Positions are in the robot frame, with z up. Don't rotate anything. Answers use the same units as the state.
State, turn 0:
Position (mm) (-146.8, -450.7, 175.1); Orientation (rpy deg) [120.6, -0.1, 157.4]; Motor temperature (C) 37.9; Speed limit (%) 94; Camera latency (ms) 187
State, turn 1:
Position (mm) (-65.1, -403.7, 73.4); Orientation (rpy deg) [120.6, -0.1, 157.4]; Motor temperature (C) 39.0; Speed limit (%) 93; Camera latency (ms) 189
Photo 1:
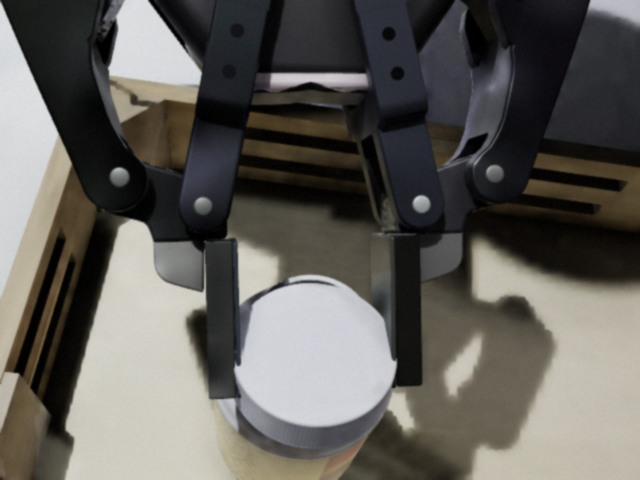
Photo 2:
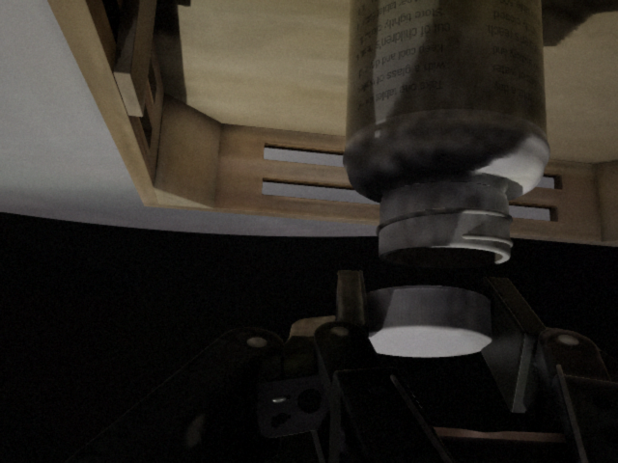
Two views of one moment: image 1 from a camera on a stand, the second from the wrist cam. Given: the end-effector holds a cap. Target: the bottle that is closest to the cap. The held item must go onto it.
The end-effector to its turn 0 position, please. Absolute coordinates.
(-146.8, -450.7, 175.1)
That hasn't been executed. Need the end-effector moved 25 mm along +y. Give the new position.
(-65.1, -378.7, 73.4)
